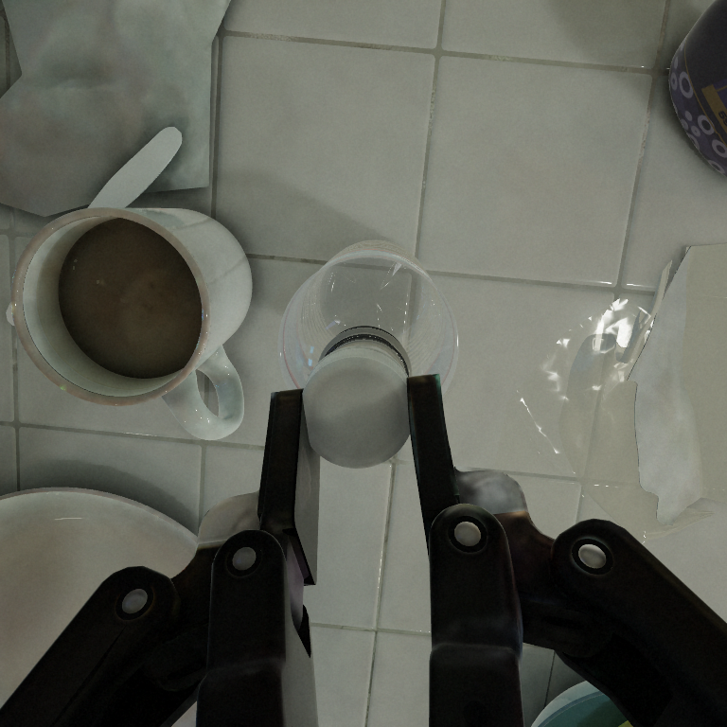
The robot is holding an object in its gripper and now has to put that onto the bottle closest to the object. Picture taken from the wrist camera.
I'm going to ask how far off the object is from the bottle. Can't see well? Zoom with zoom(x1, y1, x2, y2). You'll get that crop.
zoom(260, 270, 460, 470)
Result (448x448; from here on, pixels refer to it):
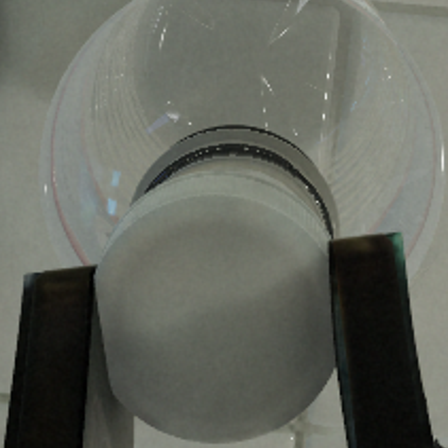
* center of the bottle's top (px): [230, 254]
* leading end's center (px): [220, 291]
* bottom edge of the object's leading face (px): [220, 409]
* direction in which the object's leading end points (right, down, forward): [0.03, -0.19, 0.98]
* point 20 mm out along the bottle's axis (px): [224, 300]
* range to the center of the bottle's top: 18.7 cm
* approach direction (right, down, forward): [0.03, -0.22, 0.97]
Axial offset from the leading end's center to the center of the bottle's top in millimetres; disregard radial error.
Can't tell exactly when looking along the axis: roughly 20 to 40 mm. A side view would settle it.
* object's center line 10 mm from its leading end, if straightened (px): [216, 319]
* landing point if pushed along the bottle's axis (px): [229, 230]
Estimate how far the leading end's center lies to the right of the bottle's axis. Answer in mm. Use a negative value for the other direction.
-0.1
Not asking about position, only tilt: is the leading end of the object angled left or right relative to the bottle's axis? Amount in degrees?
0°
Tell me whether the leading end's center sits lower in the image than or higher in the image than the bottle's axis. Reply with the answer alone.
higher
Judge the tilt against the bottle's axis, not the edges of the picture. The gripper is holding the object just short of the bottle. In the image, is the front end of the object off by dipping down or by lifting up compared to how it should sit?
down
